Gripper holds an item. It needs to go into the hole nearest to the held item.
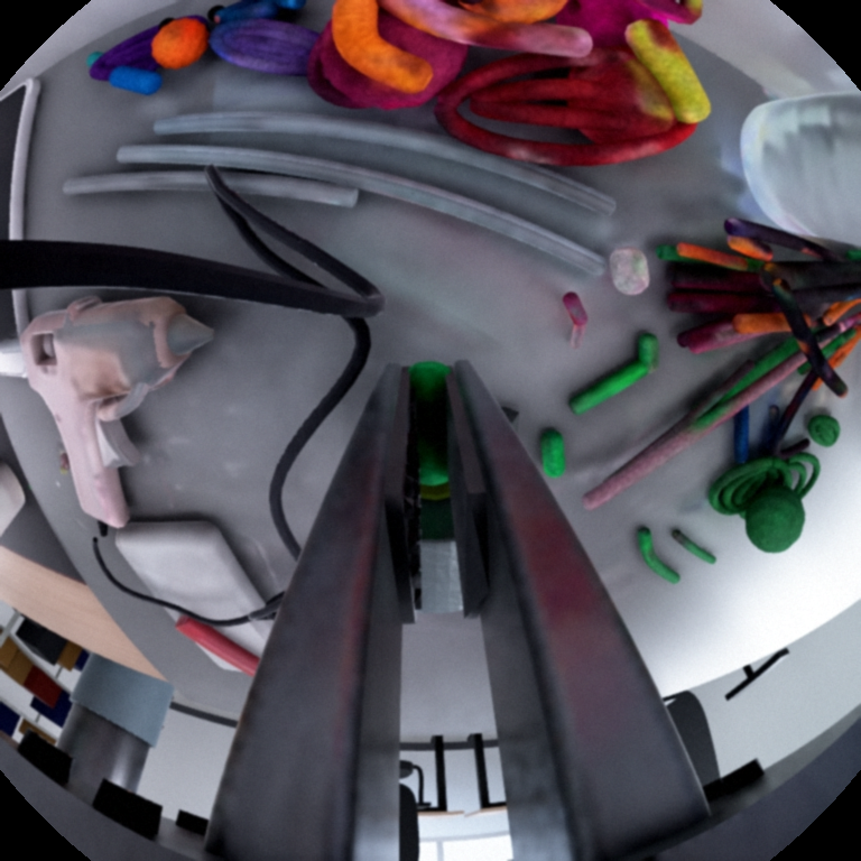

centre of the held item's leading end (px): (432, 478)
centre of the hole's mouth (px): (433, 476)
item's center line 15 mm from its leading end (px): (430, 422)
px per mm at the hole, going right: 3.6
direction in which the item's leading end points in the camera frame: [0.04, 0.91, 0.41]
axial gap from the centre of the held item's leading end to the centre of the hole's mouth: 7 mm
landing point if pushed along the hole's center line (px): (432, 500)
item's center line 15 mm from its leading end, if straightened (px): (432, 424)
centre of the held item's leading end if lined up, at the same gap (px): (433, 456)

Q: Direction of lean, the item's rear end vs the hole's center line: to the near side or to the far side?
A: far side

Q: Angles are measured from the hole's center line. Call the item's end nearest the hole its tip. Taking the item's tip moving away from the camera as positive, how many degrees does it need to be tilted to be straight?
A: 4°

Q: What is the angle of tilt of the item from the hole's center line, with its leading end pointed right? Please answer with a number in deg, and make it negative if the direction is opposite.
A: 2

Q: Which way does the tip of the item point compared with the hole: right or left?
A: Right

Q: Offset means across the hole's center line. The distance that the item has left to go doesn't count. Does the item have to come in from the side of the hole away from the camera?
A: No

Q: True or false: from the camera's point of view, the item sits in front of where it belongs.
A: True
